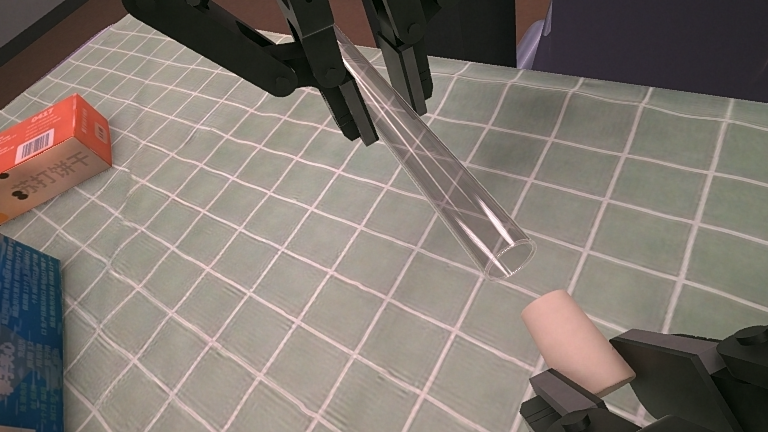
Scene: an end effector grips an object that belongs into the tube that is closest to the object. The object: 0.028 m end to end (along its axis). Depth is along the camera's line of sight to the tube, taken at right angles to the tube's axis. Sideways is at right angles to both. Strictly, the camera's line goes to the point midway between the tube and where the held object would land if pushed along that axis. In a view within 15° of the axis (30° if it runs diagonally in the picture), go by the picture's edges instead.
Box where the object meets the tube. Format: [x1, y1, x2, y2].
[420, 170, 670, 420]
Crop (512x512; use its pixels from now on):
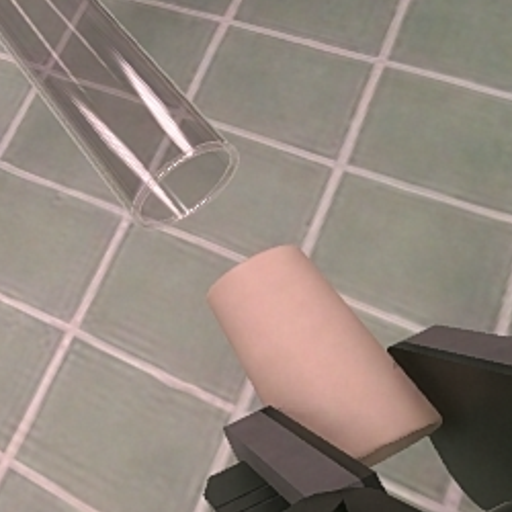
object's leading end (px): (251, 273)
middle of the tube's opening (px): (187, 190)
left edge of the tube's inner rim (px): (144, 223)
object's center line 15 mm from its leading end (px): (314, 366)
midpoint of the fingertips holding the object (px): (385, 462)
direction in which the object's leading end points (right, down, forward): [-0.36, -0.73, 0.58]

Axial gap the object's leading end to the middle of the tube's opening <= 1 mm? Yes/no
no
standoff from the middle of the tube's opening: 16.3 mm
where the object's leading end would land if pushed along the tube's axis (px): (184, 192)
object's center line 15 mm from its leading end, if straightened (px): (323, 360)
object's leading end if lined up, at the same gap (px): (255, 271)

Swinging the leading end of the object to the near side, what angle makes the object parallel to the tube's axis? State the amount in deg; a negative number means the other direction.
-2

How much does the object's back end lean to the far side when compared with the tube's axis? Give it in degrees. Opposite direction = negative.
2

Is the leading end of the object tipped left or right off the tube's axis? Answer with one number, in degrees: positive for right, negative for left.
5

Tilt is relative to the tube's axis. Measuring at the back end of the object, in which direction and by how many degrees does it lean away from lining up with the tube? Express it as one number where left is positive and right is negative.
+5°
